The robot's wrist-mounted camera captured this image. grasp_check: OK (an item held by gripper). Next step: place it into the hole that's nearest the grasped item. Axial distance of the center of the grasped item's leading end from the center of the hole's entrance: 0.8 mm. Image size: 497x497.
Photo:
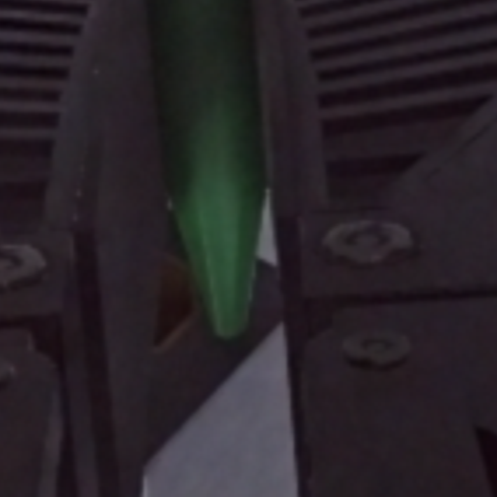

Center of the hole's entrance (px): (125, 298)
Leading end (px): (229, 331)
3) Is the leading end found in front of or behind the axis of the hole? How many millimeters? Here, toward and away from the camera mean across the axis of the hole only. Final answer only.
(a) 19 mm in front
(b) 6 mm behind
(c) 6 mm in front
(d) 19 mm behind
c
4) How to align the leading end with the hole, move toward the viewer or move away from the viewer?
Away
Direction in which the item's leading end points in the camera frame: [0.09, 0.96, 0.26]
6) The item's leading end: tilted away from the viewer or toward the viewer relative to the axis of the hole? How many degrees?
Toward, 15°
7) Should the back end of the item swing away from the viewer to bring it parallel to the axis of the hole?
No
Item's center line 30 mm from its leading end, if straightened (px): (209, 76)
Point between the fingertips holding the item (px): (206, 66)
